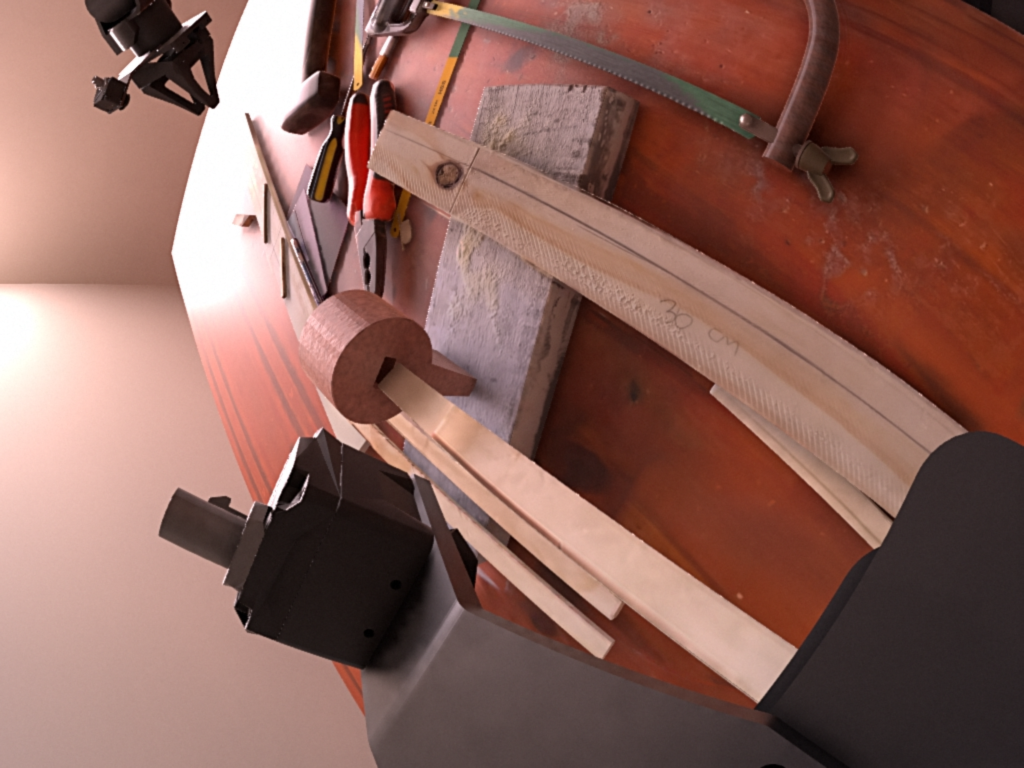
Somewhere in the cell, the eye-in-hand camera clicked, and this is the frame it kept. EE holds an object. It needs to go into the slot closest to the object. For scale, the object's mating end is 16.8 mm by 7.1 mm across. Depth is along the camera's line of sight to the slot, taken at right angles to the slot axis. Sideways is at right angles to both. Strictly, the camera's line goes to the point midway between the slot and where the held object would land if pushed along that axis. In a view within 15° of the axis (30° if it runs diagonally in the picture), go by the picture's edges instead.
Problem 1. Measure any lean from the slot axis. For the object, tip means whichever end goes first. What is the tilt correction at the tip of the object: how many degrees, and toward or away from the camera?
11° toward the camera
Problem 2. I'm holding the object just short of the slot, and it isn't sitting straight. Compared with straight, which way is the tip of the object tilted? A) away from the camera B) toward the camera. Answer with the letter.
A
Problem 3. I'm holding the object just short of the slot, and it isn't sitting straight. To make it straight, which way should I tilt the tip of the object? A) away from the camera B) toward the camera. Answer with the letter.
B
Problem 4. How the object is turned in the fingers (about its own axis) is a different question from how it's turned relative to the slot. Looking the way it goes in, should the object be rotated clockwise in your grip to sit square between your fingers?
No
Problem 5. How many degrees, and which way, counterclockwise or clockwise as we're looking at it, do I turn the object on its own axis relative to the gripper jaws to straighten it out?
19 degrees counterclockwise
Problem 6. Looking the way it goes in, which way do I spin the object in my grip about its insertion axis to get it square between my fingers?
Counterclockwise
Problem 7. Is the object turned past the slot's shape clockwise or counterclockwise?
clockwise
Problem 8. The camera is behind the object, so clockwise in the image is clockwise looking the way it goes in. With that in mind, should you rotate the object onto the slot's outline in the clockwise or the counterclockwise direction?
Rotate it in the counterclockwise direction.
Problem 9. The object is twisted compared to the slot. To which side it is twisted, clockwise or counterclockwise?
Clockwise
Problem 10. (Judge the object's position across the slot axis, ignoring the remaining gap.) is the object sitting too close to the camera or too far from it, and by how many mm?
too far from the camera, 4 mm
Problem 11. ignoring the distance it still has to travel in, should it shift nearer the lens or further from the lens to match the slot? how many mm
nearer the lens, 4 mm
